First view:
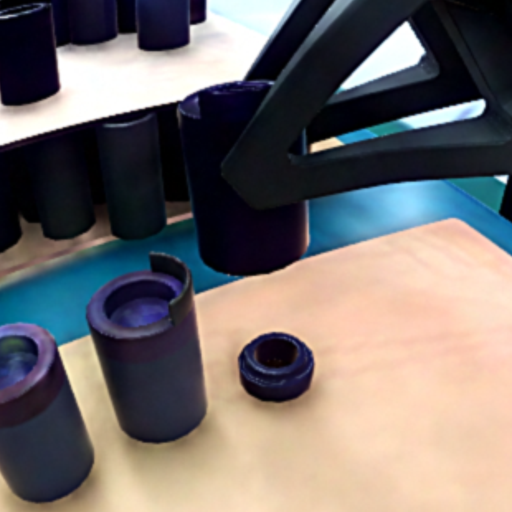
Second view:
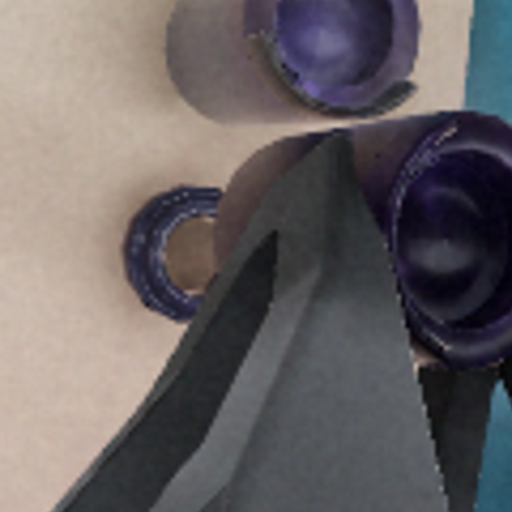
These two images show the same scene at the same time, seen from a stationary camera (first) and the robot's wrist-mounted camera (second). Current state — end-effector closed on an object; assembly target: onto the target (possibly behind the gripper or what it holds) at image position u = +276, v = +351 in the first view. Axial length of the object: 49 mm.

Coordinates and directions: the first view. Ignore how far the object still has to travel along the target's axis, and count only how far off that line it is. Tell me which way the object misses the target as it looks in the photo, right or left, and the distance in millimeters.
Left, 6 millimeters

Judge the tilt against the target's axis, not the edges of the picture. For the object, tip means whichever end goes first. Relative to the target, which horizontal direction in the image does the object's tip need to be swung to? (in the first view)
Left

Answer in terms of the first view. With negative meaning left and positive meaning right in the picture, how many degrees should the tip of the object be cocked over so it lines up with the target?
-4°
